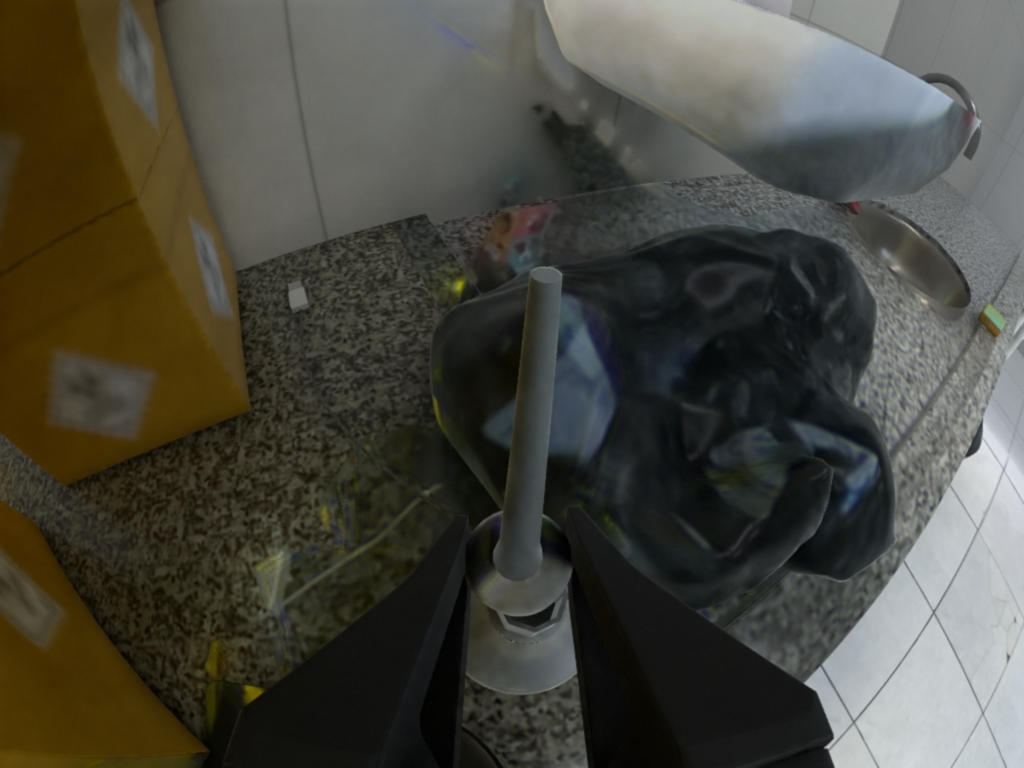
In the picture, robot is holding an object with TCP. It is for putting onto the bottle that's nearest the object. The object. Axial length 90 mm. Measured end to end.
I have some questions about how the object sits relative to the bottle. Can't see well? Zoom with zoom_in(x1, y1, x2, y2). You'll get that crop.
zoom_in(340, 350, 670, 680)
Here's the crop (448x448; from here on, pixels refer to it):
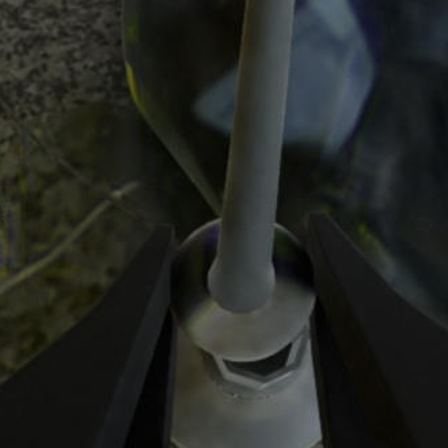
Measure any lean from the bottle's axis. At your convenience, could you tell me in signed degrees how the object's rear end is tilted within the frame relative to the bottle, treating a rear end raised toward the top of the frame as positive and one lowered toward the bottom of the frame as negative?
-6.8°
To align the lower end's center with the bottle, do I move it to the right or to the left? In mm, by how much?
right, 4.4 mm
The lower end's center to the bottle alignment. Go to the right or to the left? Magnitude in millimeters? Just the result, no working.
right, 4.4 mm
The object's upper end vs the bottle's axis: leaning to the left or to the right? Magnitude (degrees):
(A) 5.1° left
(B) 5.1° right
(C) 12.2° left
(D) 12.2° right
A
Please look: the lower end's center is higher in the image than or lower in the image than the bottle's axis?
higher
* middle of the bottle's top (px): (261, 336)
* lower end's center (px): (242, 298)
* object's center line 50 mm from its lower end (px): (238, 250)
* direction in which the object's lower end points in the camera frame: [0.02, 0.50, 0.87]
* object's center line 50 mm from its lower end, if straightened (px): (275, 204)
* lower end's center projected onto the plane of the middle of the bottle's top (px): (240, 306)
